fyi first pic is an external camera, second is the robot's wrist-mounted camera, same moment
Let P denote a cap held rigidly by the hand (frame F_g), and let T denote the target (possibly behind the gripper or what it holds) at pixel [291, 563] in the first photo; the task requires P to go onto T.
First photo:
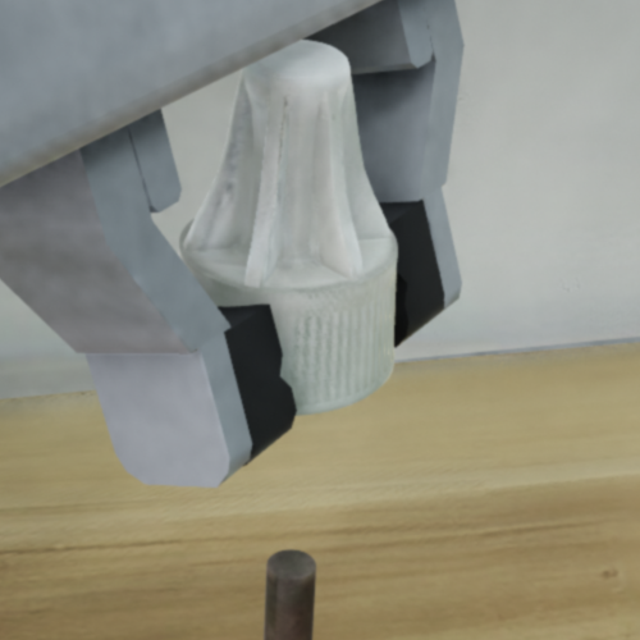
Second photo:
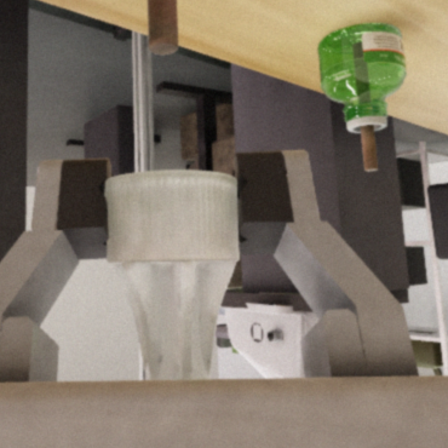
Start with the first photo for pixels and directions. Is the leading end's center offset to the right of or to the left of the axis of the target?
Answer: left
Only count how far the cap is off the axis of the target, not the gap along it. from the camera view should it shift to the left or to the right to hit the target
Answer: to the right
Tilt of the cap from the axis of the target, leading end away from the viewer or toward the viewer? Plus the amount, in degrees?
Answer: 0 deg
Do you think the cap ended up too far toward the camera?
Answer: No
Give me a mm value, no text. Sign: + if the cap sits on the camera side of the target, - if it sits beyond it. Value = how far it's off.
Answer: -2.1
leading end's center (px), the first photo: (283, 359)
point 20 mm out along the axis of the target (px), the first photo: (297, 441)
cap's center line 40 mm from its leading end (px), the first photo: (294, 70)
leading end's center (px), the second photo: (169, 181)
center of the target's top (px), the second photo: (163, 49)
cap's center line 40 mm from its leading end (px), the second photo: (177, 376)
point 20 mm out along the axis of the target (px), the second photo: (166, 134)
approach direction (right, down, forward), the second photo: [-0.03, -0.99, 0.16]
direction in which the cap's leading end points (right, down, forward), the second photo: [-0.03, -0.99, 0.17]
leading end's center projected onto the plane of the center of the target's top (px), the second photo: (165, 44)
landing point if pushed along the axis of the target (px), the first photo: (275, 553)
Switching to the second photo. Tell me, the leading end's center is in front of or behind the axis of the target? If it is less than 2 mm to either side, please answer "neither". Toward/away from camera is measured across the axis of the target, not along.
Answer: in front
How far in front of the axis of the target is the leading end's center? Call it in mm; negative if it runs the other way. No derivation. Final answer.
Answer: 3.0
